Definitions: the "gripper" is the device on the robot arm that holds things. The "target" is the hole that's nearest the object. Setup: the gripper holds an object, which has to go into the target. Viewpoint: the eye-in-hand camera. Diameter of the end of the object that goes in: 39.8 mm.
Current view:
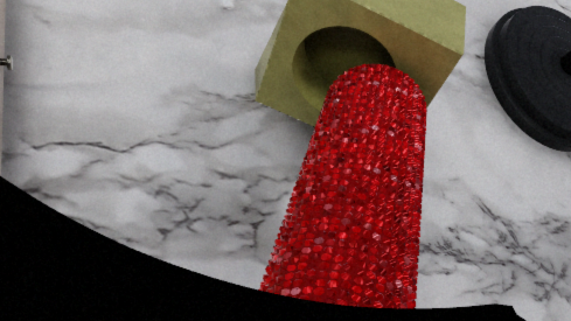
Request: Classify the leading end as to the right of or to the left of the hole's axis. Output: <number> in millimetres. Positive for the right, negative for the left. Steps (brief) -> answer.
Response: Leading end at (376, 106), hole at (344, 76)
Gap along the axis ≈ 3.8 mm
Pushed straight in, it lands at (377, 101)
Its miss has a component of 38.9 px to the right
Scale that way ≈ 2.58 px/mm
Offset = 38.9 / 2.58 = 15.1 mm
=> 15.1

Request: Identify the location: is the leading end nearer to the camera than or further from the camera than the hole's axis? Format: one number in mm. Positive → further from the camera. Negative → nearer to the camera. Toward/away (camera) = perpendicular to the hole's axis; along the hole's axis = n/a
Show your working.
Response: Leading end at (376, 106), hole at (344, 76)
Gap along the axis ≈ 3.8 mm
Pushed straight in, it lands at (377, 101)
Its miss has a component of 14.7 px further from the camera
Scale that way ≈ 2.15 px/mm
Offset = 14.7 / 2.15 = 6.8 mm
=> 6.8

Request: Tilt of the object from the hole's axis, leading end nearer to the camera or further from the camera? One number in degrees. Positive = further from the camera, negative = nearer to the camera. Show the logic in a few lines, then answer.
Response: If it were straight, the object would be seen about 37° from end-on
It's seen about 32° from end-on
Its back end leans 37 - 32 = 5° nearer to the camera, so its leading end points further from the camera
=> 5

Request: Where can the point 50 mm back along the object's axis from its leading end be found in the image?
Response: (359, 189)

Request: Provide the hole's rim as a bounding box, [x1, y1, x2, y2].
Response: [292, 26, 397, 119]

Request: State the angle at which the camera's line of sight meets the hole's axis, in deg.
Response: 34 degrees
